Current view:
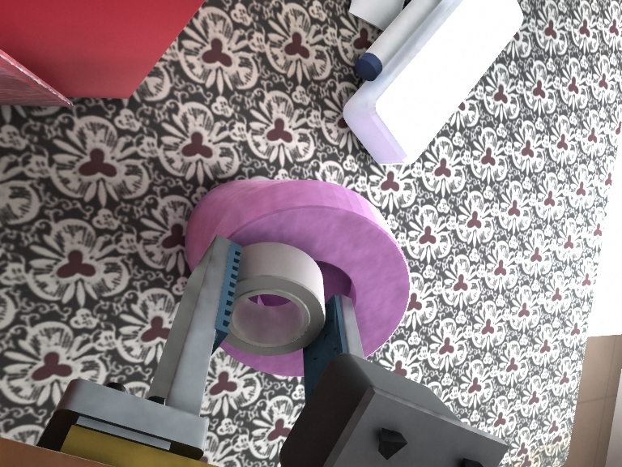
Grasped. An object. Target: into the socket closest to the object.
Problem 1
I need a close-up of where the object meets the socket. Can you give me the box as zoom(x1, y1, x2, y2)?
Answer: zoom(80, 80, 440, 440)
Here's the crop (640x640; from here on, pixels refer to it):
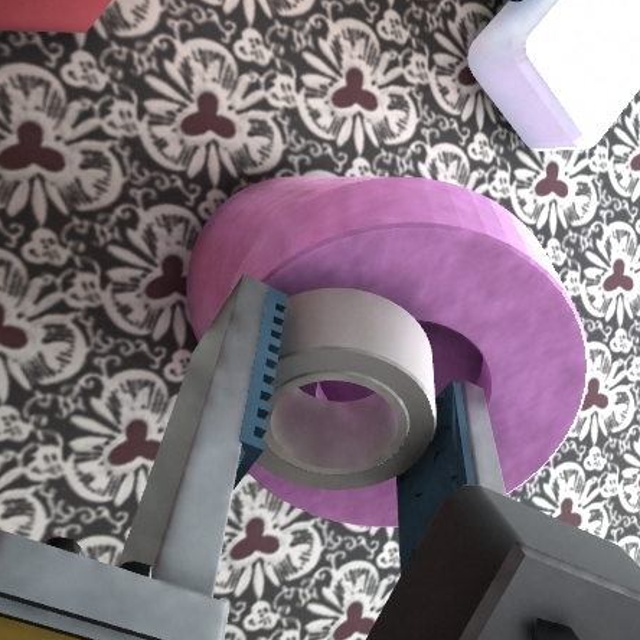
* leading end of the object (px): [339, 360]
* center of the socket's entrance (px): [404, 394]
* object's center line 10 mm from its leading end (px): [336, 394]
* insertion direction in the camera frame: [-0.10, -0.48, 0.87]
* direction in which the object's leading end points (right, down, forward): [-0.02, -0.58, 0.81]
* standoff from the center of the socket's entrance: 4.2 mm
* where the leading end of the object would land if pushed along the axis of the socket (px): [339, 349]
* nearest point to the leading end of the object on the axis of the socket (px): [406, 406]
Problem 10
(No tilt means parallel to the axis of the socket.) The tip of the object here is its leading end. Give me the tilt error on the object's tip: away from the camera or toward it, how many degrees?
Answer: Toward the camera, 6°
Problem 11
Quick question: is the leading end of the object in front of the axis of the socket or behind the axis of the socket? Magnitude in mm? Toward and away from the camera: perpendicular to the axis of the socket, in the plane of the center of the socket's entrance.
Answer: 14.0 mm in front
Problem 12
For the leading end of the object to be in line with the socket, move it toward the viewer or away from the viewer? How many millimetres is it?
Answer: 14.0 mm away
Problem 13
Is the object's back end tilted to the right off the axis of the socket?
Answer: no
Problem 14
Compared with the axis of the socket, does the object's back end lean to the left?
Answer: yes
